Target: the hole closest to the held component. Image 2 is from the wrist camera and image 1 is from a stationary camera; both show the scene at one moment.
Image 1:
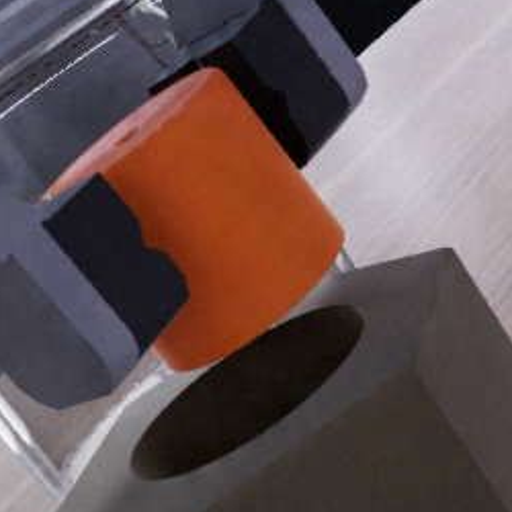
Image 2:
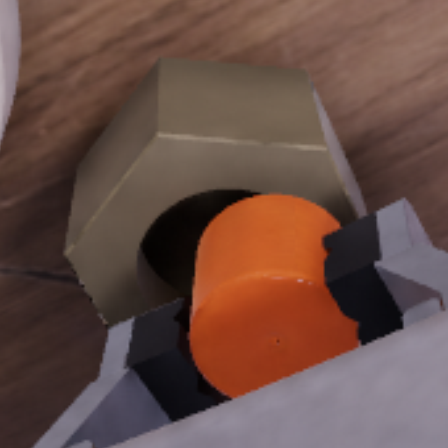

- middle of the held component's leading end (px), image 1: (254,296)
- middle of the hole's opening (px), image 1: (245,388)
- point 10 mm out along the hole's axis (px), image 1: (196,320)
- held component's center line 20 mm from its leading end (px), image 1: (148,165)
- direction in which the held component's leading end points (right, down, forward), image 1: [0.60, 0.74, 0.30]
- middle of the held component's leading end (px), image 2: (274,261)
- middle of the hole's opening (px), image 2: (227,269)
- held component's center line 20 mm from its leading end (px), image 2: (274,328)
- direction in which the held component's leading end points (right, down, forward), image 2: [-0.02, -0.37, 0.93]
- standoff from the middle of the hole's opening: 7 mm
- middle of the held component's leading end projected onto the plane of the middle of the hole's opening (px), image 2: (271,241)
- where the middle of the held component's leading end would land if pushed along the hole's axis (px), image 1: (285,341)
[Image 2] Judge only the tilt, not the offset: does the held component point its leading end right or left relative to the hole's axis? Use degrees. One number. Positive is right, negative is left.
+4
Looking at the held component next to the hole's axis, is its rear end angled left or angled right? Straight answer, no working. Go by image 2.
left
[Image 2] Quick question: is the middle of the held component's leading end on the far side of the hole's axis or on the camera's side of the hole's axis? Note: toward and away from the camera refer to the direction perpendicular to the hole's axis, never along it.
camera's side
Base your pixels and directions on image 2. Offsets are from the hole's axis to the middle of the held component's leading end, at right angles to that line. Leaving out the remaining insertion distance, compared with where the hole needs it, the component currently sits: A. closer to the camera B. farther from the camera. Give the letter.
A
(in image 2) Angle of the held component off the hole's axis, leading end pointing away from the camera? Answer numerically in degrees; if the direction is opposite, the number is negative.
-1
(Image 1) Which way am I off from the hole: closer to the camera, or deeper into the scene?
Deeper into the scene.
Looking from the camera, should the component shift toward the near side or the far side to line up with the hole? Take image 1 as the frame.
Near side
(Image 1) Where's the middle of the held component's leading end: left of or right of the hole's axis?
right
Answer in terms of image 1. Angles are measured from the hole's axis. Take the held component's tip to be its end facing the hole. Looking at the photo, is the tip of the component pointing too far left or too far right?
It's pointing too far right.
